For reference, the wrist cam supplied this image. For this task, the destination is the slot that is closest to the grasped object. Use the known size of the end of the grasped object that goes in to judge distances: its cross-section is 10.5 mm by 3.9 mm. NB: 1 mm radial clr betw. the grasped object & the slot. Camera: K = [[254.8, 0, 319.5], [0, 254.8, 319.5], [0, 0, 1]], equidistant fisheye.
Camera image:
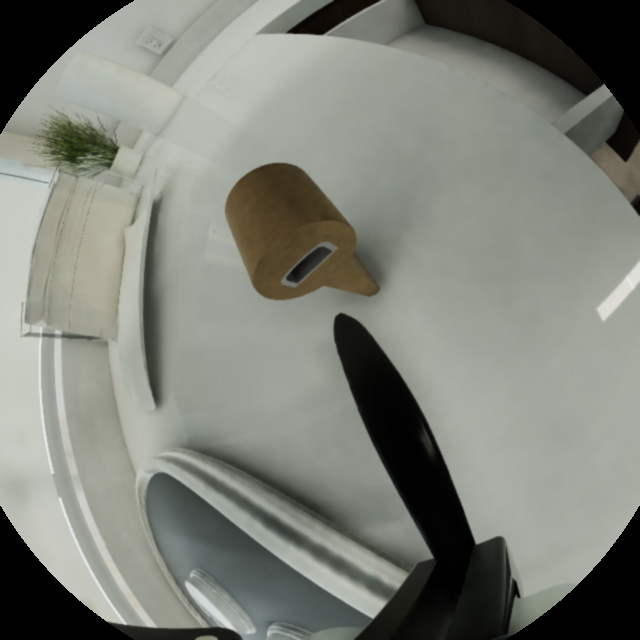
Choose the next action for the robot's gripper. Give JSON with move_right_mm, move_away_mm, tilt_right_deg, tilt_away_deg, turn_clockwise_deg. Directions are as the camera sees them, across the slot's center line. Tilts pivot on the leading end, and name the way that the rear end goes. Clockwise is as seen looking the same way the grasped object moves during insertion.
{"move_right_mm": -0.4, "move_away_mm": -8.1, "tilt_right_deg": 1, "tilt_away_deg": 2, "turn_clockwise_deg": -17}

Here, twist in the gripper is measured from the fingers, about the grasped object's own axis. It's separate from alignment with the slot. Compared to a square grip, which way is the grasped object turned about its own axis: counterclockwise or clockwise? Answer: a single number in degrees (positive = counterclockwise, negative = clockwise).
-13
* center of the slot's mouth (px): (307, 265)
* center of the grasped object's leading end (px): (338, 314)
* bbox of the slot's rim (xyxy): [286, 246, 332, 283]
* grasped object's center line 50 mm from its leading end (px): (434, 497)
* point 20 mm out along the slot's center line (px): (349, 336)
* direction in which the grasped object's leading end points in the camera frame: [-0.42, -0.82, 0.38]
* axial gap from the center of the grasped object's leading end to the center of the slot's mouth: 12 mm
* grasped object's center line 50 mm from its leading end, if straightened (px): (437, 493)
